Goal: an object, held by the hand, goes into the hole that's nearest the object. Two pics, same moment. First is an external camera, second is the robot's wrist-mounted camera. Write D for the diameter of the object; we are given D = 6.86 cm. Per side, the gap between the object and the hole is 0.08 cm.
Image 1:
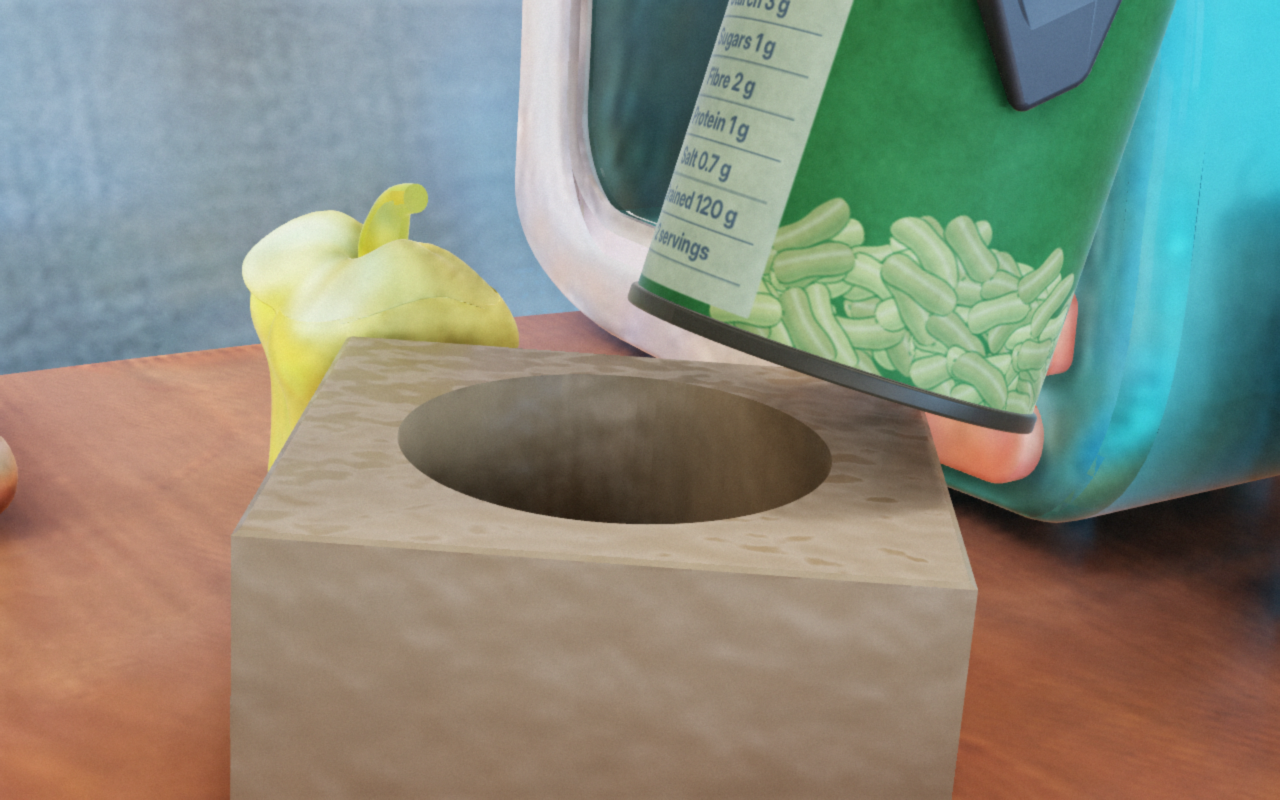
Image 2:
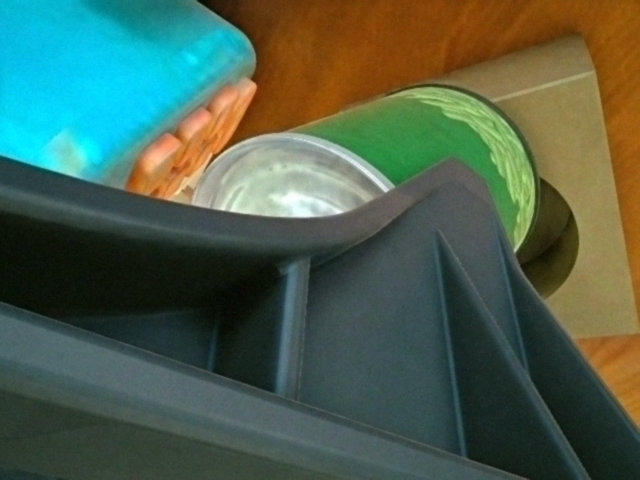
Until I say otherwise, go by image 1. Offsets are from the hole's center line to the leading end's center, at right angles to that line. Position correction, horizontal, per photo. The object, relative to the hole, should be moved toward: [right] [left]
Left
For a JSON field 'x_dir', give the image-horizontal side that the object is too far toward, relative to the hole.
right
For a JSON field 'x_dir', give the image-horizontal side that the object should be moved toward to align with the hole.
left
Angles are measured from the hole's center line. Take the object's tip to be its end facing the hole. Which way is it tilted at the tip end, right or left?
left
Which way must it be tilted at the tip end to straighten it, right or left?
right
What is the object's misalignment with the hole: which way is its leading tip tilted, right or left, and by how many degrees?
Left, 14 degrees
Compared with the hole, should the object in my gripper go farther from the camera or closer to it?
It should go closer to the camera.
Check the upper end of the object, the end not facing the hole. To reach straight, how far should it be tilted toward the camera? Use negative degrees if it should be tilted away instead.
12°
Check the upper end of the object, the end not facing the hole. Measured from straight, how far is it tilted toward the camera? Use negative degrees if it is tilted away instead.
-12°
